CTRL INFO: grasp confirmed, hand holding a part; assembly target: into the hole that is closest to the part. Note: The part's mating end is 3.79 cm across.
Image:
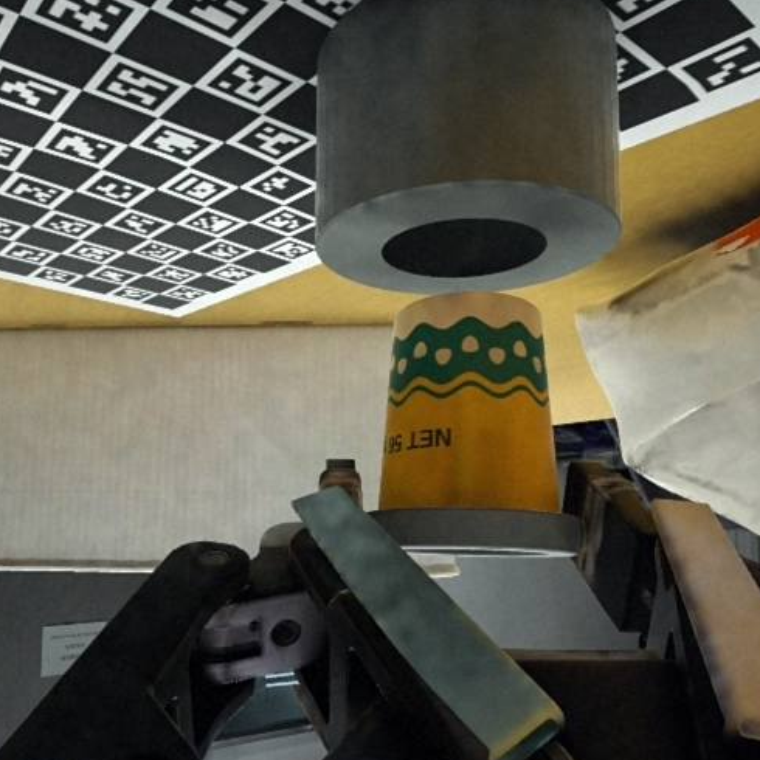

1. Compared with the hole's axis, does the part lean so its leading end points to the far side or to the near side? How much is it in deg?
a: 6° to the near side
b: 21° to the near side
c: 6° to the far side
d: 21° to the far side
c
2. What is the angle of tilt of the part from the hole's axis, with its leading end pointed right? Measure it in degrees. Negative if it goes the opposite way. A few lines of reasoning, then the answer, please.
Leading end at (466, 319)
50 mm back along its center line: (467, 523)
If it were straight, that would be at (468, 524)
The difference has a component of 1.2 px left
At about 4.34 px/mm, that's 1.2 / 4.34 = 0.3 mm
Its tail end leans asin(0.3 / 50) = 0° that way
Answer: 0
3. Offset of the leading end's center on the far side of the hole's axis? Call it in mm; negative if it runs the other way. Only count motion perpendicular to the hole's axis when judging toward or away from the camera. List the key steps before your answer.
Leading end at (466, 319), hole at (462, 251)
Gap along the axis ≈ 15.0 mm
Pushed straight in, it lands at (465, 259)
Its miss has a component of 8.7 px to the far side
Scale that way ≈ 1.45 px/mm
Offset = 8.7 / 1.45 = 6.0 mm
Answer: 6.0
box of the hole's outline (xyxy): [381, 218, 547, 277]
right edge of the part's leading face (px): (541, 316)
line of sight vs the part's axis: 69°
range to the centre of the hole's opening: 17.3 cm
